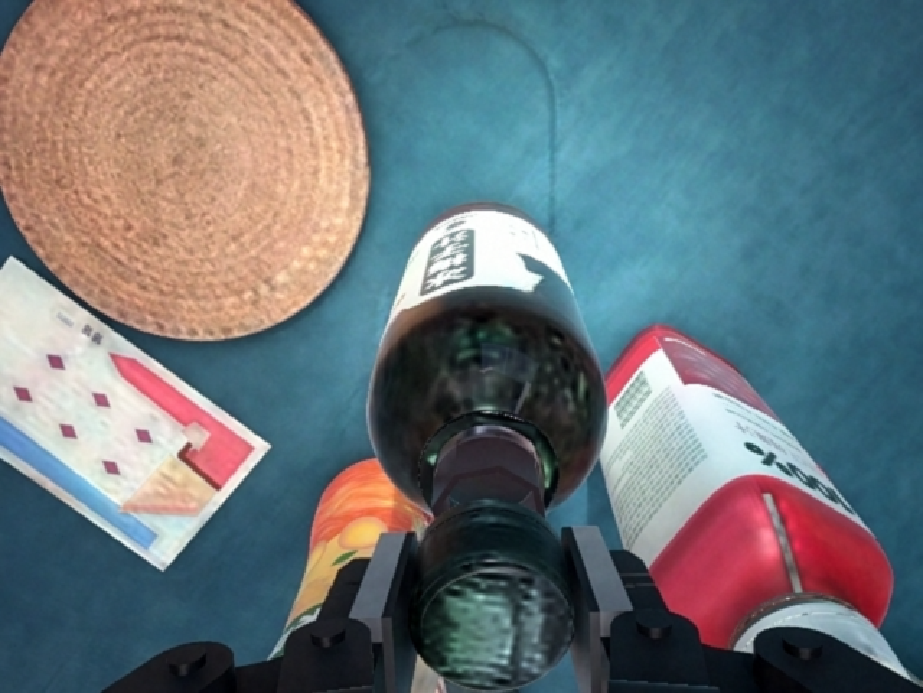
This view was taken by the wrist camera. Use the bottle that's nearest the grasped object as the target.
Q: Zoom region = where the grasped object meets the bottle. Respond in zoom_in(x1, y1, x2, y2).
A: zoom_in(350, 420, 600, 670)
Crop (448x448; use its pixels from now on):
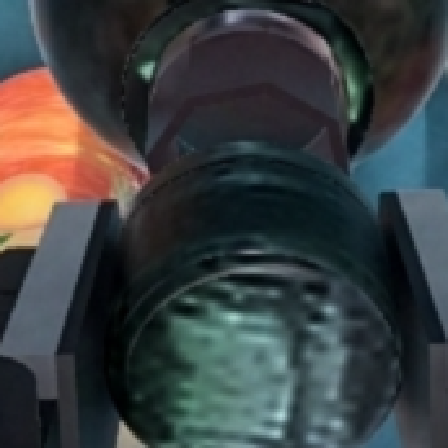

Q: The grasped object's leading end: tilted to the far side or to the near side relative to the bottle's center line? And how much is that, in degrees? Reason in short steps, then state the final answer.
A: If it were straight, the grasped object would be seen about 36° from end-on
It's seen about 36° from end-on
Its back end leans 36 - 36 = 0°
=> 0°

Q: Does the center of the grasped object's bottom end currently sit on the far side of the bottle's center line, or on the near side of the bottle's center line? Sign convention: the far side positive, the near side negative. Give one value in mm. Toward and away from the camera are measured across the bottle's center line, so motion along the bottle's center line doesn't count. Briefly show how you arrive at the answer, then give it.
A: Leading end at (250, 257), bottle at (248, 174)
Gap along the axis ≈ 11.0 mm
Pushed straight on, it lands at (248, 198)
Its miss has a component of 24.3 px to the far side
Scale that way ≈ 7.5 px/mm
Offset = 24.3 / 7.5 = 3.2 mm
=> +3.2

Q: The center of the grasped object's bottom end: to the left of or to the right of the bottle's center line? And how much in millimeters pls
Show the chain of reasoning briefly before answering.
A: Leading end at (250, 257), bottle at (248, 174)
Gap along the axis ≈ 11.0 mm
Pushed straight on, it lands at (248, 198)
Its miss has a component of 0.8 px left
Scale that way ≈ 8.73 px/mm
Offset = 0.8 / 8.73 = 0.1 mm
=> Left, 0.1 mm

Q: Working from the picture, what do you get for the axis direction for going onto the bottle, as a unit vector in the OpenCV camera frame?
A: [0.02, -0.34, 0.94]

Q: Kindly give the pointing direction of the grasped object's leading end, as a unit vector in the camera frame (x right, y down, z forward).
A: [0.01, -0.35, 0.94]

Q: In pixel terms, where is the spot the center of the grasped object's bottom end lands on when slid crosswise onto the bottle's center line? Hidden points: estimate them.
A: (250, 231)

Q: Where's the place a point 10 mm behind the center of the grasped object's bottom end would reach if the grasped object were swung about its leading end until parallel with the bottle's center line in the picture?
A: (251, 317)

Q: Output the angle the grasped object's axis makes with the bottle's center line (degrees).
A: 1°
